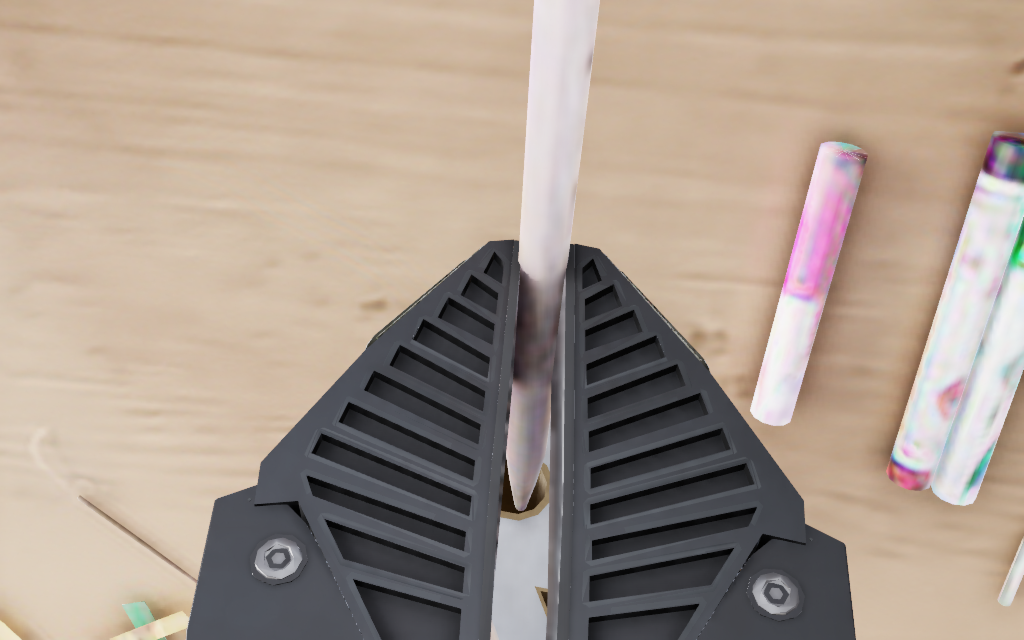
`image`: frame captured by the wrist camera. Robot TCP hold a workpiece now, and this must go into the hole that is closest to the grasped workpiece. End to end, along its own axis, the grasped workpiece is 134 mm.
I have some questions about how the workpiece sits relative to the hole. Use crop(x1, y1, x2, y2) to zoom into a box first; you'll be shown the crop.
crop(470, 410, 700, 640)
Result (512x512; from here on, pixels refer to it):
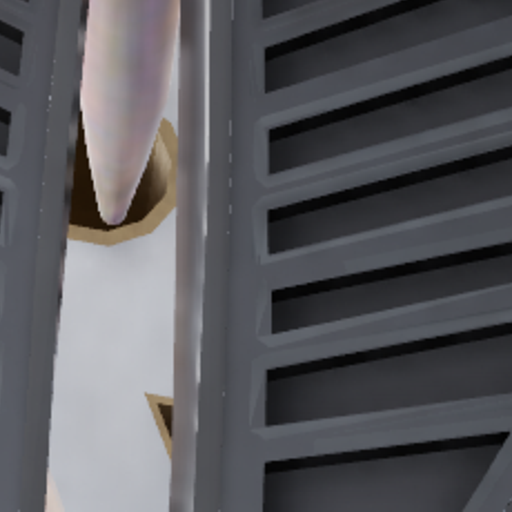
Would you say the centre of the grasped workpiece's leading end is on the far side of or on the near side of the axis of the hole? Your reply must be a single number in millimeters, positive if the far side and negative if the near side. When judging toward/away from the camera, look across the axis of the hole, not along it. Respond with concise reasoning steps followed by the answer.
Leading end at [112, 213], hole at [101, 166]
Gap along the axis ≈ 3.5 mm
Pushed straight in, it lands at [110, 231]
Its miss has a component of 63.6 px to the near side
Scale that way ≈ 10.93 px/mm
Offset = 63.6 / 10.93 = 5.8 mm
So: -5.8
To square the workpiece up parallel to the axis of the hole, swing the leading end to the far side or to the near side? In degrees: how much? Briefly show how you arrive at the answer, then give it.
If it were straight, the workpiece would be seen about 26° from end-on
It's seen about 25° from end-on
Its rear end leans 26 - 25 = 1° to the near side, so its leading end points to the far side
So: Near side, 1 degree
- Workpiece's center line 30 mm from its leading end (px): [130, 32]
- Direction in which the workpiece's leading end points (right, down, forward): [-0.03, 0.57, 0.82]
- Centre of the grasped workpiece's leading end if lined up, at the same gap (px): [103, 147]
